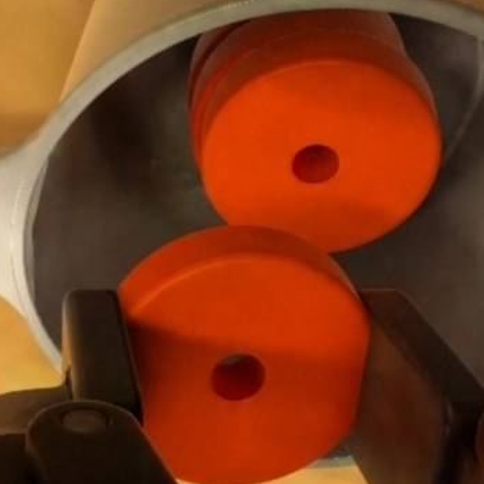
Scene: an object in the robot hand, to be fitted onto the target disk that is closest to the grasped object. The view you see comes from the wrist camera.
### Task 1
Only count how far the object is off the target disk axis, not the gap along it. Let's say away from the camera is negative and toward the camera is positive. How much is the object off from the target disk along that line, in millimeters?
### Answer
-3.2 mm
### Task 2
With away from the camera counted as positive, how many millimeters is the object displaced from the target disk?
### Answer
3.2 mm
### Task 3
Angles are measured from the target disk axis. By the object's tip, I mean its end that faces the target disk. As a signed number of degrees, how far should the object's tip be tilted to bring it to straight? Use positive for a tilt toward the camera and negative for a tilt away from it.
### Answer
+12°
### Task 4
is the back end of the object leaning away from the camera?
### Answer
no
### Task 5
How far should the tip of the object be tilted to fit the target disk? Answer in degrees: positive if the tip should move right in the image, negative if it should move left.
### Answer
+11°
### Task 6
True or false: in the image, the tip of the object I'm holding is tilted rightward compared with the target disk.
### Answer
False
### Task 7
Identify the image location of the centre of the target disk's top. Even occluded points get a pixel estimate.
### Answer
[318, 164]
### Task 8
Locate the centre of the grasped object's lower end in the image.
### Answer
[227, 342]
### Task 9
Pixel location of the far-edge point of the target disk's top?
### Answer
[317, 256]
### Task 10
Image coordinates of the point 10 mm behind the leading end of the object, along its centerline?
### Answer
[240, 379]
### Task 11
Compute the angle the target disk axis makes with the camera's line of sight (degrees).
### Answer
34°
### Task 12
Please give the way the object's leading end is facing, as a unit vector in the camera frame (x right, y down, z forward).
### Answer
[0.00, -0.52, 0.85]
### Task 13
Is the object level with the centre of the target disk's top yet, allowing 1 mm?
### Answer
No
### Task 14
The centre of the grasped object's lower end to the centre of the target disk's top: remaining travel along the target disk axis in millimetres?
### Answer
38.1 mm
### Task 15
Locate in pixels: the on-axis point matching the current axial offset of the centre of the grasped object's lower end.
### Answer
[328, 322]
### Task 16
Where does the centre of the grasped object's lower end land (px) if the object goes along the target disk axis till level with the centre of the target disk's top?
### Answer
[231, 185]
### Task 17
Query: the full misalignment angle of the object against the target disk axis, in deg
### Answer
16°
